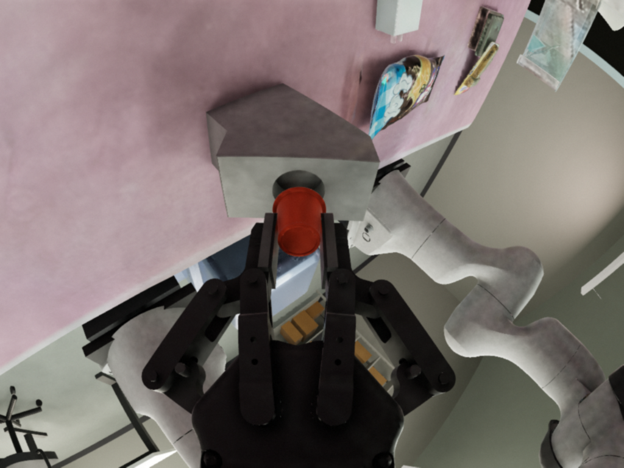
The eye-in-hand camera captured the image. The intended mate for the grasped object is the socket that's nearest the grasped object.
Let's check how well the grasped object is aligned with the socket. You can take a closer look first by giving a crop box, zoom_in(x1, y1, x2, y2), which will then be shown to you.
zoom_in(210, 130, 360, 280)
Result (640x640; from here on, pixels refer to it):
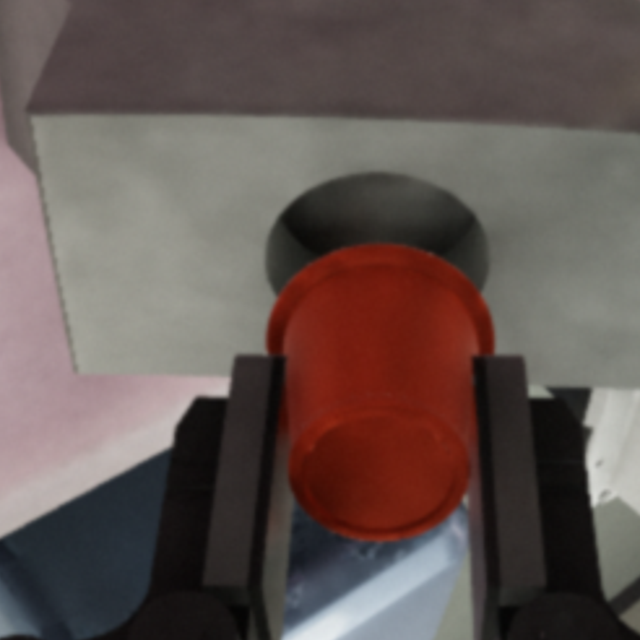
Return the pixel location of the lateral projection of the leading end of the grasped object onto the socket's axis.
(376, 338)
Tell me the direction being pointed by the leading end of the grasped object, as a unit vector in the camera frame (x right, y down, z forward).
[-0.03, -0.63, 0.78]
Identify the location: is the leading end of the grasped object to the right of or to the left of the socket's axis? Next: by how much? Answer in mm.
right, 0.6 mm
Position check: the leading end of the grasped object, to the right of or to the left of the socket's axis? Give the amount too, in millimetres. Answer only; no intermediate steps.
right, 0.6 mm
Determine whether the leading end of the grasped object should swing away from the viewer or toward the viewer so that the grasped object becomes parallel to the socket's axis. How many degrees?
toward, 10°
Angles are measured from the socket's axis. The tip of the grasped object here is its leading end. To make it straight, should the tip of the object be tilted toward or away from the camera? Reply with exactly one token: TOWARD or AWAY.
TOWARD
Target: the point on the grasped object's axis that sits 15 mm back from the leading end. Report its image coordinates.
(379, 406)
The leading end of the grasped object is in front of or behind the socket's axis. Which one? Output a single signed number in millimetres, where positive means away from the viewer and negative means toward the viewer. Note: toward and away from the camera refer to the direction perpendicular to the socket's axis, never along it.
0.3
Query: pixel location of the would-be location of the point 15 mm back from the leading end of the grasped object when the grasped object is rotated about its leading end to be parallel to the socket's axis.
(379, 421)
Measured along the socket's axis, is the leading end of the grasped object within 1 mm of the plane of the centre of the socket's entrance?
no
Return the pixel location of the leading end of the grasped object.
(380, 340)
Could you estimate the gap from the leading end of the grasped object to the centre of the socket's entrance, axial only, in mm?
15.9 mm
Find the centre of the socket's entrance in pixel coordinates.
(377, 263)
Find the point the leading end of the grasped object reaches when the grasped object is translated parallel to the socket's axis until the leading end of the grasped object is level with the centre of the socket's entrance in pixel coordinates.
(381, 265)
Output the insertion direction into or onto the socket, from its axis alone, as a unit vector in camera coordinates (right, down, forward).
[-0.03, -0.76, 0.65]
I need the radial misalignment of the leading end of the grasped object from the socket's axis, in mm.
0.6 mm
